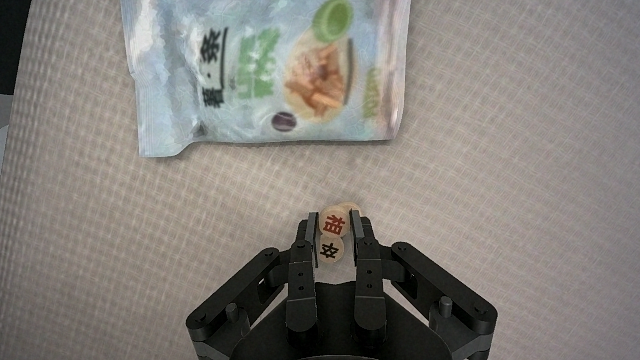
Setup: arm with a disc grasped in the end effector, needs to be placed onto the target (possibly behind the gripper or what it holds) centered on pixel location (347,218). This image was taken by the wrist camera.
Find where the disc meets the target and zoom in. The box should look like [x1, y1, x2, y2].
[290, 170, 390, 270]
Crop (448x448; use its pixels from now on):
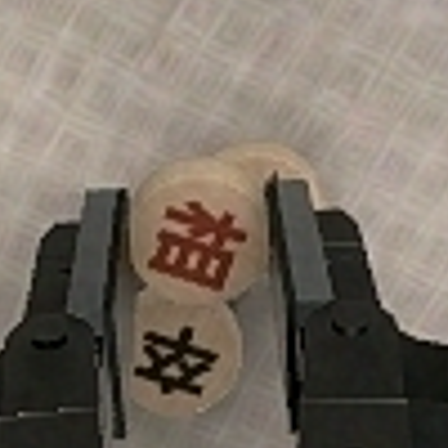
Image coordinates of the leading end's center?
(198, 217)
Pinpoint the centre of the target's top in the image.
(259, 217)
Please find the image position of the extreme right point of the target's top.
(323, 210)
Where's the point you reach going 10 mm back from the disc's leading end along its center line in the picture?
(198, 241)
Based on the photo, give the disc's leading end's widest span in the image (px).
137 px
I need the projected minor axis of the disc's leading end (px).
127 px
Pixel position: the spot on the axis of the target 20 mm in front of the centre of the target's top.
(267, 259)
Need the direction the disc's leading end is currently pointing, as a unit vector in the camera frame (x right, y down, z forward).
[0.05, -0.25, 0.97]
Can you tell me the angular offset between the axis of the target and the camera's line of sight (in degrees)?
19.8°
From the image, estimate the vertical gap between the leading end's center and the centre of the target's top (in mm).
10 mm
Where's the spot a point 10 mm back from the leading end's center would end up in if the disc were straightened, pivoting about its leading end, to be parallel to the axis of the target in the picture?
(199, 238)
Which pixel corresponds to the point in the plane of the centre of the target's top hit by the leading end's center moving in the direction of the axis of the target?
(197, 198)
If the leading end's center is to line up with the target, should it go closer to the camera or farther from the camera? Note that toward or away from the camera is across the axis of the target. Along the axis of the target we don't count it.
Farther
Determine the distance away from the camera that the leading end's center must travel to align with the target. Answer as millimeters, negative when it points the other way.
5
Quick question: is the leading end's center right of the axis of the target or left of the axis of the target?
Left
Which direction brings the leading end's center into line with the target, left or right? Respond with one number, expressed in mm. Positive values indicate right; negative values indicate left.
10
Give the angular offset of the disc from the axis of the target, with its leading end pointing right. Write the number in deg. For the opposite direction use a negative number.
1.3
